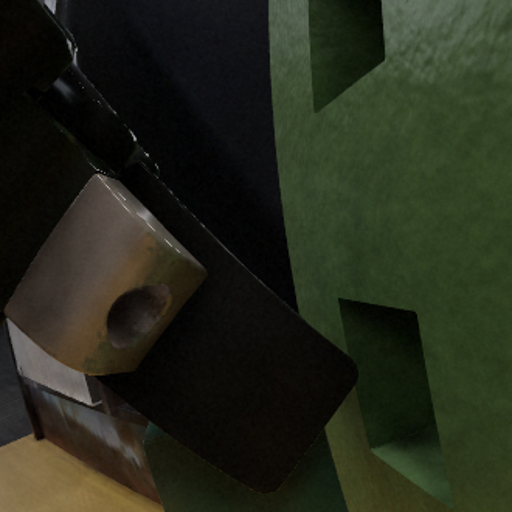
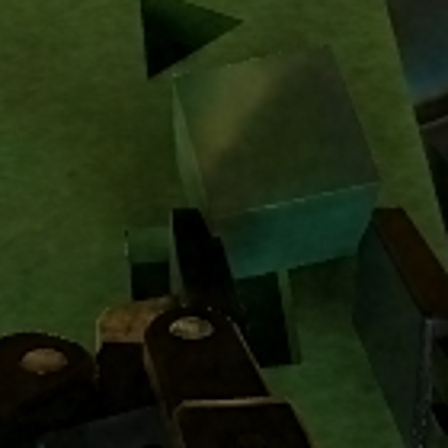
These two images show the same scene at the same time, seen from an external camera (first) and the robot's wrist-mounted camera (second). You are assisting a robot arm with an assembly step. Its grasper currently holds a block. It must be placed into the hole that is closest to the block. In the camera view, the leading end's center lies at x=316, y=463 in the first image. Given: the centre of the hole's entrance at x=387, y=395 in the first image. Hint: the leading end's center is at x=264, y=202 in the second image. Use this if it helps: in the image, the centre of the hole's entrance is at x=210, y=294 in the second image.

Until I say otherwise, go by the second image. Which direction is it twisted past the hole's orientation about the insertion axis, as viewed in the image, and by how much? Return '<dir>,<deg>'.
counterclockwise,7.7

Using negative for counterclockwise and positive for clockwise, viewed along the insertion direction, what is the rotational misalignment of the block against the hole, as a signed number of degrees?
-7.7°

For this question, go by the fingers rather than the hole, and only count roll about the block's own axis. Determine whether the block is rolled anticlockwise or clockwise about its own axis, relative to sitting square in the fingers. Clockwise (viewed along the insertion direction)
Anticlockwise

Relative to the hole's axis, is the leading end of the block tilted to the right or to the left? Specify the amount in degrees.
Left, 0.8 degrees

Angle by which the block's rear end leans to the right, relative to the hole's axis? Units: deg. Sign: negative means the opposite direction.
0.8

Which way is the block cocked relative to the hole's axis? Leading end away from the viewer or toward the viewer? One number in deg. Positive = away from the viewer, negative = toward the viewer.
1.3

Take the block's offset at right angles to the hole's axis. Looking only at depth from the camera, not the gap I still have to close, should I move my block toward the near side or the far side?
Toward the near side.

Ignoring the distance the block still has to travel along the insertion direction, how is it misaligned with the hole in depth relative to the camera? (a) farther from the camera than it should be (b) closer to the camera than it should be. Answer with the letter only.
a
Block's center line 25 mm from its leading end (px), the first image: x=172, y=506
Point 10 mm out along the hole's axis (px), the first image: x=325, y=415
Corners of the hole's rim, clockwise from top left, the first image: x=337, y=297, x=416, y=311, x=454, y=511, x=370, y=450
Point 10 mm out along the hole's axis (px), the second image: x=210, y=270
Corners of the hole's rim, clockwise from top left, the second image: x=124, y=229, x=278, y=215, x=303, y=364, x=136, y=379
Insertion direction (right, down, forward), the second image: [0.06, 0.53, 0.85]
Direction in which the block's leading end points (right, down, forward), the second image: [0.05, 0.51, 0.86]
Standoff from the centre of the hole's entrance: 1.1 cm
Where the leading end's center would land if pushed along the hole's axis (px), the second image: x=261, y=231
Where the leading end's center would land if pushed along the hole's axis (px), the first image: x=374, y=442

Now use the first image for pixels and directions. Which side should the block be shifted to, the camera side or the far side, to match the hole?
The camera side, 14 mm.

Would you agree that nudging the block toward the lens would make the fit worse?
No

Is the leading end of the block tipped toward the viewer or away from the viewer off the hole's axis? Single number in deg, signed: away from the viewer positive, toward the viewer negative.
0.0
